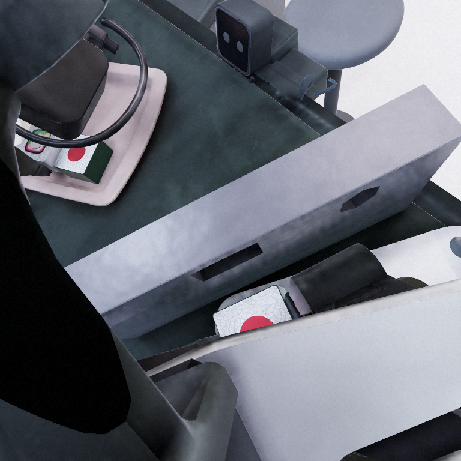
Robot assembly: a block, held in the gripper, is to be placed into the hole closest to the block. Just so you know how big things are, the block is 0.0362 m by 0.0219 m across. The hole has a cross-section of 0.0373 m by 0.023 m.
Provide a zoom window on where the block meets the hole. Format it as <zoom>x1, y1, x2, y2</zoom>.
<zoom>160, 220, 300, 360</zoom>
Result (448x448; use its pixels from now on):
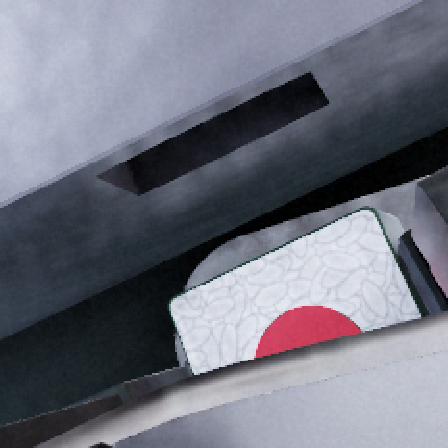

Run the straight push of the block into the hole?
No. Twist the block 6° clockwise, as seen from its back end. Shift the block 2.2 mm left and 6.4 mm towards the camera. Then guide it straight in.

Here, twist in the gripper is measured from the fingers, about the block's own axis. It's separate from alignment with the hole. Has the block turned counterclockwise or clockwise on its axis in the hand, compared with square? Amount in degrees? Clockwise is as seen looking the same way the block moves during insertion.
Counterclockwise, 5°

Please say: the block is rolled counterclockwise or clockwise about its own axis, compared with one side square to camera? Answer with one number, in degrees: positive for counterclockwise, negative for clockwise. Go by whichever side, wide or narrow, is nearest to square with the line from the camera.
14

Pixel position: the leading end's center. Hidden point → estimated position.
(284, 254)

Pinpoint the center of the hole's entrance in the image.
(218, 138)

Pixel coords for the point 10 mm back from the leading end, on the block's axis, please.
(308, 313)

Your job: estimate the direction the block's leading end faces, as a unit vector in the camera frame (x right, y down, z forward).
[-0.37, -0.86, 0.36]

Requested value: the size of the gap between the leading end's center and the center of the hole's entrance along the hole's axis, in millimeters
20.5 mm

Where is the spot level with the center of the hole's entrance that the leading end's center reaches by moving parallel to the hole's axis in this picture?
(234, 142)

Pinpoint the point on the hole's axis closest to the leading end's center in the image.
(269, 254)
